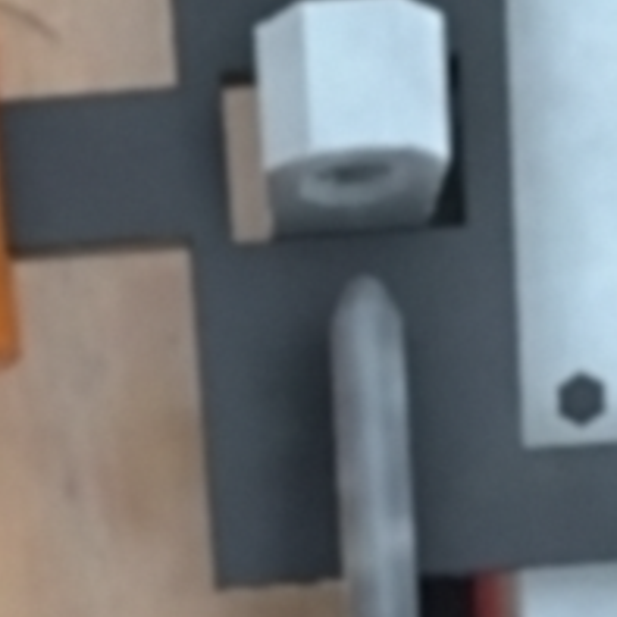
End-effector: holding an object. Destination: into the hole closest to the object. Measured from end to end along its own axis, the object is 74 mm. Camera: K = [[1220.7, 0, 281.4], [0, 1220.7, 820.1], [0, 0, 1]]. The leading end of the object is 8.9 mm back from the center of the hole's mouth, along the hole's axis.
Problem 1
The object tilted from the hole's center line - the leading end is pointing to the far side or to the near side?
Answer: Far side
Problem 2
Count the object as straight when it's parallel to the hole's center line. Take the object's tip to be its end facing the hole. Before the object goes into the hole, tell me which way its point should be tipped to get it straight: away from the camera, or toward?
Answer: Toward
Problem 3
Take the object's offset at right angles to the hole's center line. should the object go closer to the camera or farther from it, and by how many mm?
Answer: farther from the camera, 1.6 mm
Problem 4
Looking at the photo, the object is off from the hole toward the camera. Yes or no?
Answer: Yes
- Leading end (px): [363, 282]
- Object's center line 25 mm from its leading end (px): [378, 554]
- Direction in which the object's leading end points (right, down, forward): [-0.05, -1.00, 0.05]
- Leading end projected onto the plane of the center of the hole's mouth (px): [357, 176]
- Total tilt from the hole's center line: 12°
